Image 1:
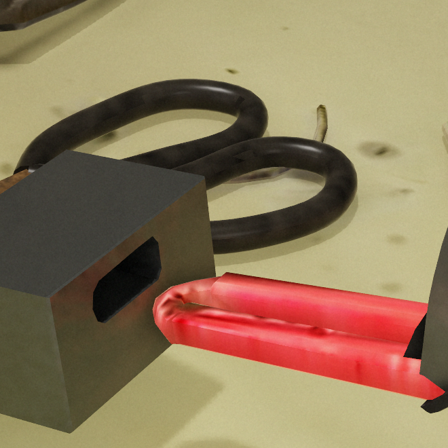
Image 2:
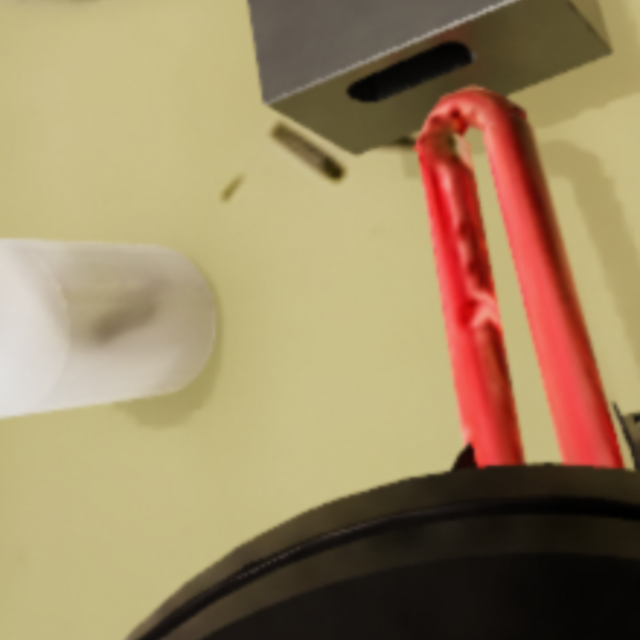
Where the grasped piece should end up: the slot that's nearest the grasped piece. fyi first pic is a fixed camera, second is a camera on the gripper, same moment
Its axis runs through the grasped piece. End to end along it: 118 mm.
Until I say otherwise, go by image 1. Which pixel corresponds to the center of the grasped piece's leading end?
(160, 303)
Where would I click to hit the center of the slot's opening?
(126, 280)
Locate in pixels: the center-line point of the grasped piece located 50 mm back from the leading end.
(367, 342)
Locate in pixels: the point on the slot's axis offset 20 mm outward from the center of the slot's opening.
(208, 299)
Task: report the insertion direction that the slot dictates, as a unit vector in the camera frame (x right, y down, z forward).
[-0.86, -0.22, 0.45]
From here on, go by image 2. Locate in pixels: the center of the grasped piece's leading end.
(460, 92)
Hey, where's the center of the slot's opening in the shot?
(408, 73)
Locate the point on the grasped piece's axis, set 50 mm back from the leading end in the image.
(513, 353)
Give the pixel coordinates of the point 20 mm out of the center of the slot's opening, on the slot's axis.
(429, 173)
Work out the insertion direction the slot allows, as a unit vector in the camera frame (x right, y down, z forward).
[-0.23, -0.88, 0.41]
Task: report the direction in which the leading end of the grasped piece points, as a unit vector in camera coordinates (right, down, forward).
[-0.20, -0.87, 0.45]
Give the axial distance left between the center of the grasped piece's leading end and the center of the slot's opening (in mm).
3 mm
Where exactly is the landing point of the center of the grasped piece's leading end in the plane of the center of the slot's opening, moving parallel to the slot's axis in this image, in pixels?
(457, 76)
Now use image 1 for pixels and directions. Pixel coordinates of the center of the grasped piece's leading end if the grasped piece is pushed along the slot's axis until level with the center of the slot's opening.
(148, 300)
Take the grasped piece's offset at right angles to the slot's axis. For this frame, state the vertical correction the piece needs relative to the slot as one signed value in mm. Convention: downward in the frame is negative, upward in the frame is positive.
+3 mm
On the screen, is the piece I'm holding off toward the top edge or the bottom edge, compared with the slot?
bottom
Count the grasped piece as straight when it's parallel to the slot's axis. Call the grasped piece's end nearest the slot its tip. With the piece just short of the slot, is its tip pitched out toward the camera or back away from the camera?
Back away from the camera
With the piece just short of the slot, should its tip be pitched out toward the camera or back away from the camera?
Out toward the camera
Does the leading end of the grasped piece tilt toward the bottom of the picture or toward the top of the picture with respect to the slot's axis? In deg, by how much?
Down, 2°
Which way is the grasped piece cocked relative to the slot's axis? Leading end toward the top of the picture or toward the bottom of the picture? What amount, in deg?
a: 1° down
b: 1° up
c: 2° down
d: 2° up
c
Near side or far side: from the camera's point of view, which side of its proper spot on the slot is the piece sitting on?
Far side
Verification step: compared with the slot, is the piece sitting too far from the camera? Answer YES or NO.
YES
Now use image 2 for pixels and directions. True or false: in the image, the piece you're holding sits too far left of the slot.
False
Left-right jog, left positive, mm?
9 mm
